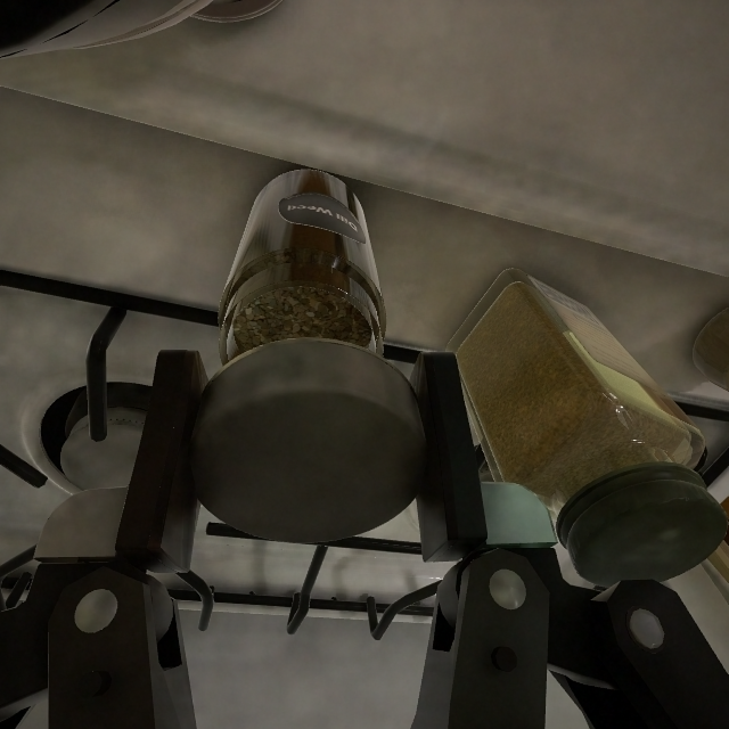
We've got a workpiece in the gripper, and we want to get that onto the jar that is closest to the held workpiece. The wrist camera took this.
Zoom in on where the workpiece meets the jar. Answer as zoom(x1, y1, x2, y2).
zoom(120, 180, 460, 520)
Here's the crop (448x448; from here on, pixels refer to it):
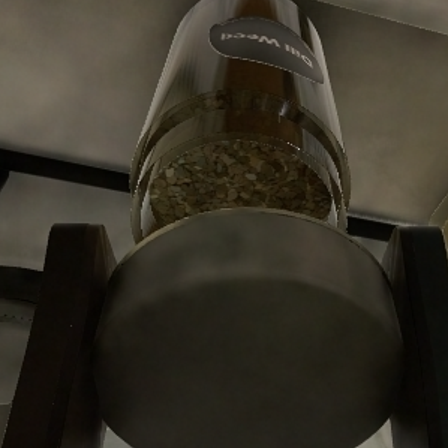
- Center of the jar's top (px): (240, 229)
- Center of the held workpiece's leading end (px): (252, 323)
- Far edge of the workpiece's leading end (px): (247, 412)
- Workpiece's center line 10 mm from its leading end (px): (251, 372)
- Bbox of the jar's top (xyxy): [131, 131, 347, 310]
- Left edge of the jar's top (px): (129, 225)
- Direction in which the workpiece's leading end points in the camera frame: [-0.08, -0.62, 0.78]
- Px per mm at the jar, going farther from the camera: 4.5
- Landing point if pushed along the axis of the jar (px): (253, 240)
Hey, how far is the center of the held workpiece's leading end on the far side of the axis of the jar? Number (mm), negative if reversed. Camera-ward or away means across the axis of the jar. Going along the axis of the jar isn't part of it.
+2
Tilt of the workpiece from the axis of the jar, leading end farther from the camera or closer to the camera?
Closer
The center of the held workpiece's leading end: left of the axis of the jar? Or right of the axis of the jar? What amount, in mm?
Right, 2 mm
